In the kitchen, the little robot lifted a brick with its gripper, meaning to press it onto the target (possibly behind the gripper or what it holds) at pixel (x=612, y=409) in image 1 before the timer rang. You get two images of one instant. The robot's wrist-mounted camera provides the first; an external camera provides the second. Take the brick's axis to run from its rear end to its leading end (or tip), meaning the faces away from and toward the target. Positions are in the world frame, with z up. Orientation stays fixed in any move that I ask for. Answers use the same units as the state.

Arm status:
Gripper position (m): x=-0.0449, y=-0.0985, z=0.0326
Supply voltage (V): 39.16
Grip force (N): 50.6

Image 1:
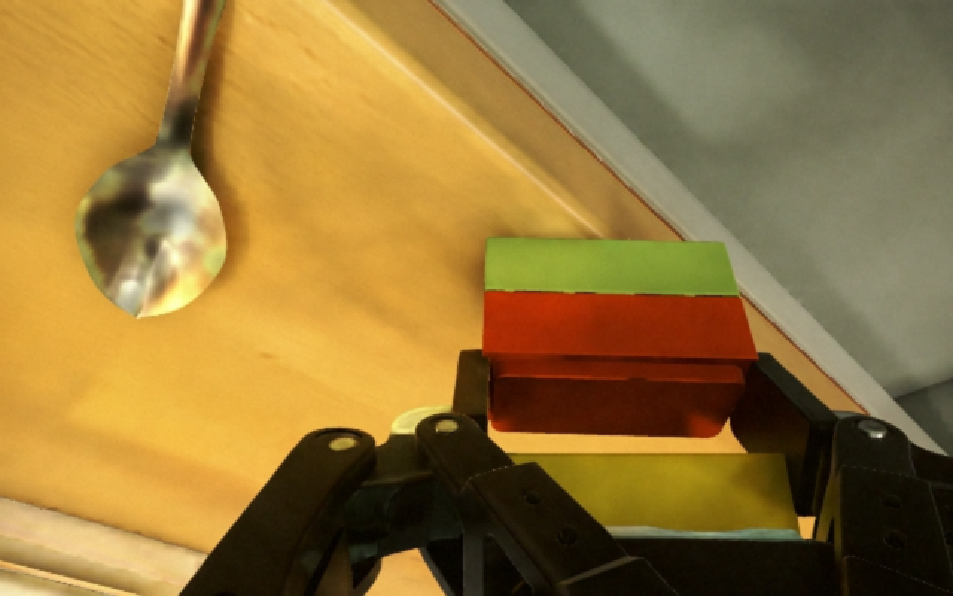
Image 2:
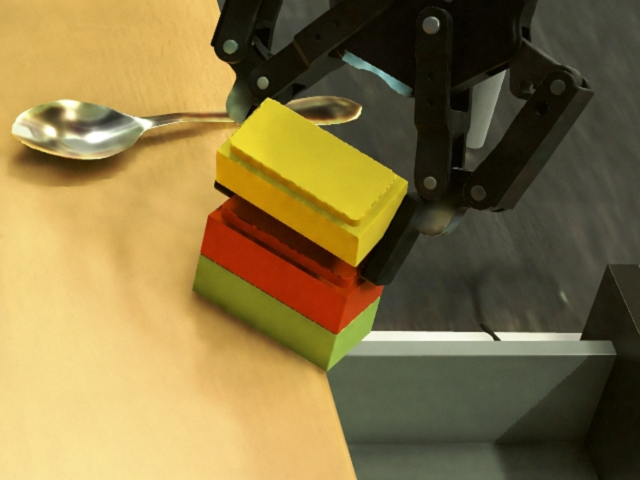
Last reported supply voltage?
39.16 V
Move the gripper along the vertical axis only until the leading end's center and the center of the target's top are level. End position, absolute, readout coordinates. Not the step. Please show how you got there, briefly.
Now at x=-0.0449, y=-0.0985, z=0.0326
Move by x=0.0000, y=0.0000, z=-0.0147
x: -0.0449 + 0.0000 = -0.0449
y: -0.0985 + 0.0000 = -0.0985
z: 0.0326 - 0.0147 = 0.0179
=> x=-0.0449, y=-0.0985, z=0.0179
